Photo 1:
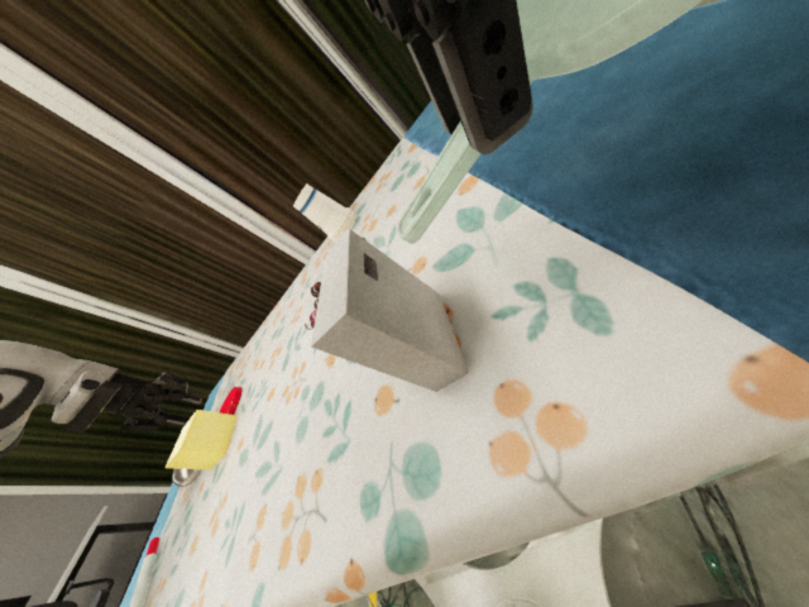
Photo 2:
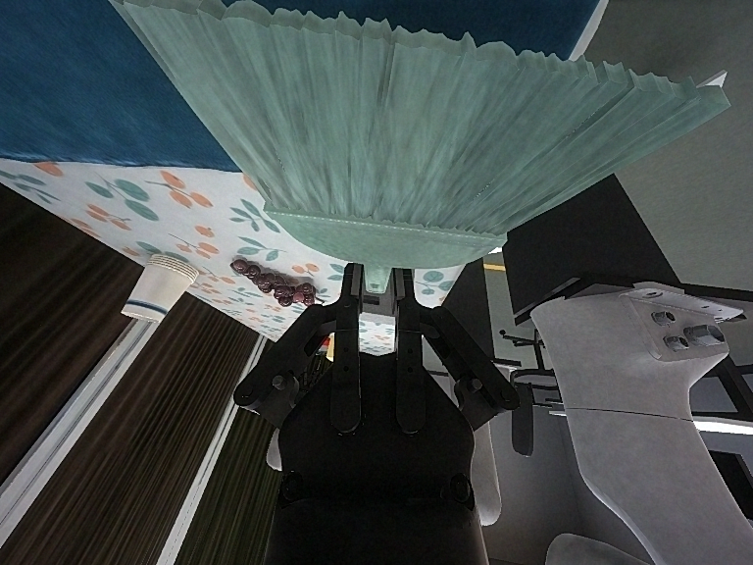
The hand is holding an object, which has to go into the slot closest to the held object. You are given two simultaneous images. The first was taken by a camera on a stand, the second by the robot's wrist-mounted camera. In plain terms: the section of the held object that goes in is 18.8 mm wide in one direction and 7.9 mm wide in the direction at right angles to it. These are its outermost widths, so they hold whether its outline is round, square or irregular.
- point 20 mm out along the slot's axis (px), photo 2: (371, 292)
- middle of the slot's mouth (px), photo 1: (370, 266)
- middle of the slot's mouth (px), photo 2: (370, 299)
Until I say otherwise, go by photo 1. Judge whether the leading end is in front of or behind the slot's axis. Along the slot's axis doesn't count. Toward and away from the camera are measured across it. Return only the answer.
in front
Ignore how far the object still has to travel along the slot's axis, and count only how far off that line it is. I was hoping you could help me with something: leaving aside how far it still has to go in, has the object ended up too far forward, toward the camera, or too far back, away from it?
forward
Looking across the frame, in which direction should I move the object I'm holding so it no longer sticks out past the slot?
To the left.
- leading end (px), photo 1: (404, 237)
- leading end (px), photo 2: (375, 289)
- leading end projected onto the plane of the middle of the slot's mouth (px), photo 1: (371, 270)
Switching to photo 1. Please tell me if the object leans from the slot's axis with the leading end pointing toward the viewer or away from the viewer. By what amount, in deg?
away, 5 deg
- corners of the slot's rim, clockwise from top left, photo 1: (363, 252), (376, 261), (378, 281), (364, 273)
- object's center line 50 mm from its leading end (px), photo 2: (378, 272)
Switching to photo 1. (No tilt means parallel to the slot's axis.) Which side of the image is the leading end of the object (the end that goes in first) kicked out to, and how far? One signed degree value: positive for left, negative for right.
-10°
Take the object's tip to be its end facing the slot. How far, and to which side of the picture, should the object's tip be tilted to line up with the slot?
10° to the left
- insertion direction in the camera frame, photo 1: [-0.69, 0.58, 0.42]
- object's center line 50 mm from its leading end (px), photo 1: (468, 142)
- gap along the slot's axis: 27.7 mm
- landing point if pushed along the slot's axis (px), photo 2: (374, 300)
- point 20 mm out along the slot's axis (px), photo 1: (393, 243)
